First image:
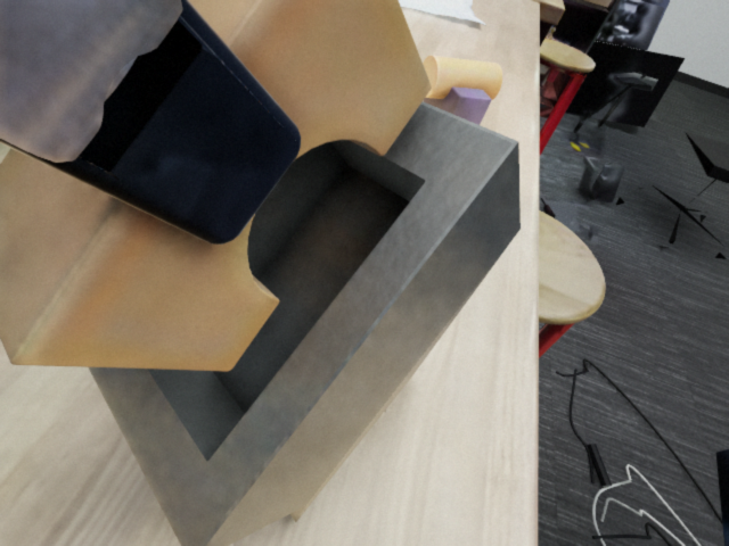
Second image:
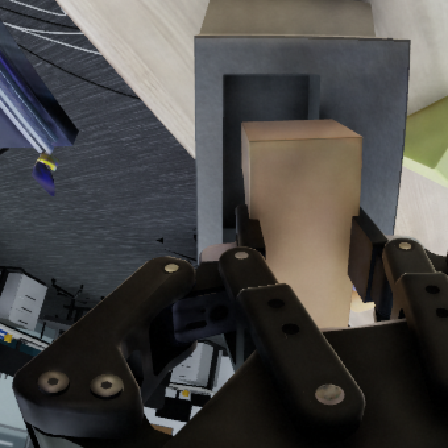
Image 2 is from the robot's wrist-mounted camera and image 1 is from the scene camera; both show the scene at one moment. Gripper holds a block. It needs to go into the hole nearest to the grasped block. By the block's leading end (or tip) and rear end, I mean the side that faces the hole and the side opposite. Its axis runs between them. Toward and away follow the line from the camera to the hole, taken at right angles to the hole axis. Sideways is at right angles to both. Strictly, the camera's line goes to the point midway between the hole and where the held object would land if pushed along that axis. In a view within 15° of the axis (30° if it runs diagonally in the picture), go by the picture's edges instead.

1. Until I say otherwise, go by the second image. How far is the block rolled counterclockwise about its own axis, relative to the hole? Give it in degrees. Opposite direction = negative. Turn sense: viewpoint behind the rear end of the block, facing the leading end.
1.2
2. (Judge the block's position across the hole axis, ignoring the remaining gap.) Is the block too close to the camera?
No.
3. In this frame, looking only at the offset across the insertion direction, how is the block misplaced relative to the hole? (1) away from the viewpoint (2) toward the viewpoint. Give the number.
1
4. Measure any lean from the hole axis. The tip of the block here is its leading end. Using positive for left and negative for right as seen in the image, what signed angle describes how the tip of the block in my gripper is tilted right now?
1.8°
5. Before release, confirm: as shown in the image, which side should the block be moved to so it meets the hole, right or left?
Left
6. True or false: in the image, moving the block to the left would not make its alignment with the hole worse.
True
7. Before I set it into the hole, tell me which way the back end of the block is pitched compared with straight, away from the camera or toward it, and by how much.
Toward the camera by 1.9°
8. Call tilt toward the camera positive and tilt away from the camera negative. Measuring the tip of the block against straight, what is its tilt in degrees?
-1.9°
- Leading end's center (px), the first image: [279, 196]
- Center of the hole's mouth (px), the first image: [264, 272]
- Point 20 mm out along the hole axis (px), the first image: [201, 243]
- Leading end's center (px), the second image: [286, 208]
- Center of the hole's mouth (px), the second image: [270, 167]
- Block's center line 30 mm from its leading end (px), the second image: [299, 237]
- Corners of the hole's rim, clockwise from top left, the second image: [222, 74], [320, 74], [310, 249], [222, 251]
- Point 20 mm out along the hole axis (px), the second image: [275, 183]
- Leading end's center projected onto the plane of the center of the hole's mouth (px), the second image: [284, 204]
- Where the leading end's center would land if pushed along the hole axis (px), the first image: [290, 204]
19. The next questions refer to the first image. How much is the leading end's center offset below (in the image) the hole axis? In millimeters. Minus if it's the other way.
-17.4
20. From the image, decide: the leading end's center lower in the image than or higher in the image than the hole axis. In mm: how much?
Higher, 17.4 mm
